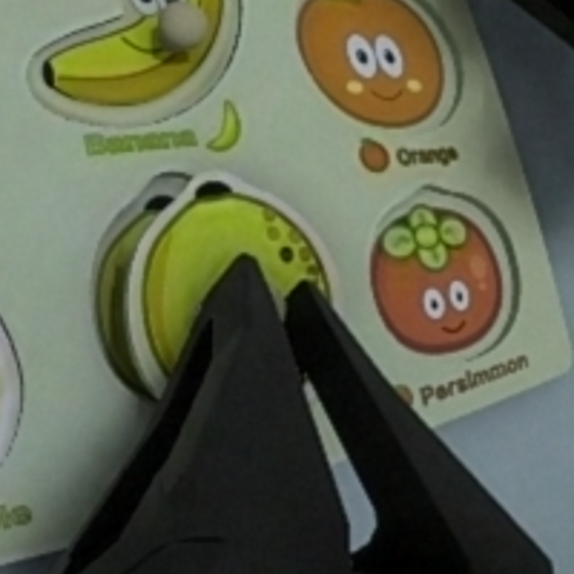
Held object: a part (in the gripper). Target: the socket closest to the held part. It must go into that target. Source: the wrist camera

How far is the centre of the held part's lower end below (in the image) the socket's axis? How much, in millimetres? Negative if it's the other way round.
4.7
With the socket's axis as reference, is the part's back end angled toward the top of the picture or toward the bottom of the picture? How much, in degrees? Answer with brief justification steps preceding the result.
Leading end at [235, 311]
10 mm back along its center line: [256, 306]
If it were straight, that would be at [257, 302]
The difference has a component of 2.5 px toward the bottom of the picture
At about 5.06 px/mm, that's 2.5 / 5.06 = 0.5 mm
Its back end leans asin(0.5 / 10) = 3° that way, so its leading end points toward the top of the picture
=> Down, 3°
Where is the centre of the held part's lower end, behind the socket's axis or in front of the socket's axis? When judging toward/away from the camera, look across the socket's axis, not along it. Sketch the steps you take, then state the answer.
Leading end at [235, 311], socket at [200, 301]
Gap along the axis ≈ 8.6 mm
Pushed straight in, it lands at [218, 317]
Its miss has a component of 10.6 px away from the viewer
Scale that way ≈ 4.13 px/mm
Offset = 10.6 / 4.13 = 2.6 mm
=> Behind
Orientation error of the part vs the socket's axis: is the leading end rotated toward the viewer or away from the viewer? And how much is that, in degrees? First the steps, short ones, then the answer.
Leading end at [235, 311]
10 mm back along its center line: [256, 306]
If it were straight, that would be at [257, 302]
The difference has a component of 2.3 px toward the viewer
At about 4.43 px/mm, that's 2.3 / 4.43 = 0.5 mm
Its back end leans asin(0.5 / 10) = 3° that way, so its leading end points away from the viewer
=> Away, 3°
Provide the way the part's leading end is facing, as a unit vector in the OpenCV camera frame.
[-0.44, 0.20, 0.88]
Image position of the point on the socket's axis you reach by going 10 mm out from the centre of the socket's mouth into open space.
[219, 293]
